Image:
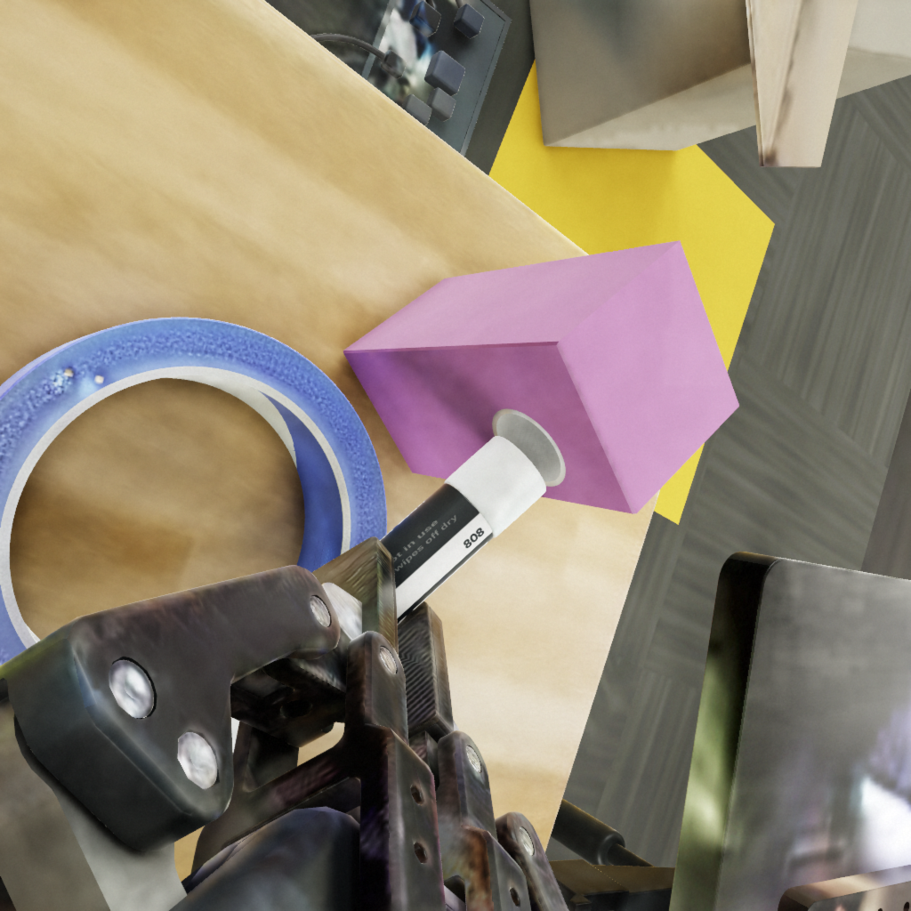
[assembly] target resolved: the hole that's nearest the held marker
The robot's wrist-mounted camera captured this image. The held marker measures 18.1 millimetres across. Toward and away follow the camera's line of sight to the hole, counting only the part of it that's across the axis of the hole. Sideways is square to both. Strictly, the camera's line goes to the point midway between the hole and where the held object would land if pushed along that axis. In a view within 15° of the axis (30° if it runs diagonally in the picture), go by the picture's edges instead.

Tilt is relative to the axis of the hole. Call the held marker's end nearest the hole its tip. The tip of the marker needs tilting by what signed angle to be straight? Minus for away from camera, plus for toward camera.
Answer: -14°
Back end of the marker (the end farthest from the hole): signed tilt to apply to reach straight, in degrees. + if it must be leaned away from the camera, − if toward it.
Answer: -14°
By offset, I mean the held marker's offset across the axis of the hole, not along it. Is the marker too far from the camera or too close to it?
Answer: Too far from the camera, by 2.9 mm.
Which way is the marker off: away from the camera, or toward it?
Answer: away
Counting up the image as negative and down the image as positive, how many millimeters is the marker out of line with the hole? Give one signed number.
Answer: +1.6 mm
